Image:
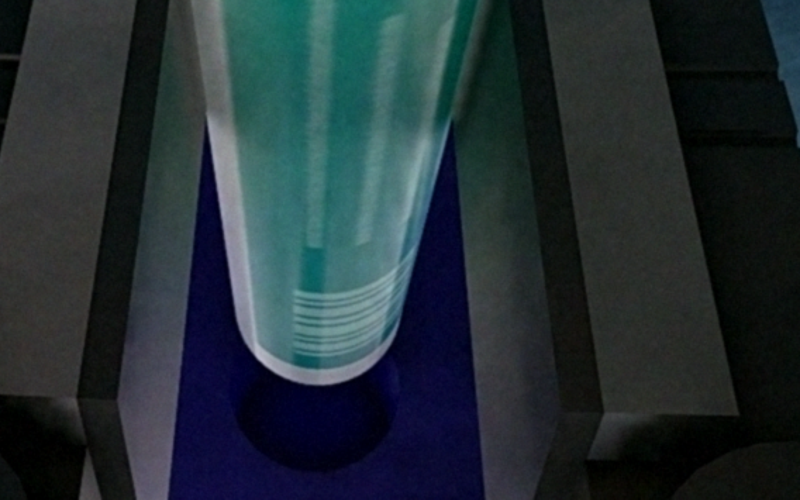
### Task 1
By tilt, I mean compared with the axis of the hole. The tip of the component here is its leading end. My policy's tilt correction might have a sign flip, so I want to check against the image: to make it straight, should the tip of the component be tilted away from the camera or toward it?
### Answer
The tip should be tilted toward the camera.

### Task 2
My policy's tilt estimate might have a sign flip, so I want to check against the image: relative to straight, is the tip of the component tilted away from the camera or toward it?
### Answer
The tip is tilted away from the camera.

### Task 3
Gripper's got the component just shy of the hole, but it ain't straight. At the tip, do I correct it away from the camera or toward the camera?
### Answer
Toward

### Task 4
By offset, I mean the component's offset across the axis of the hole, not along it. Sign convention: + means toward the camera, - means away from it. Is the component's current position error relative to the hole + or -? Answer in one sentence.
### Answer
The error is -.

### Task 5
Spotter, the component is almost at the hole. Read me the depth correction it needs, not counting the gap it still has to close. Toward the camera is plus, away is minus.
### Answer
+4.9 mm
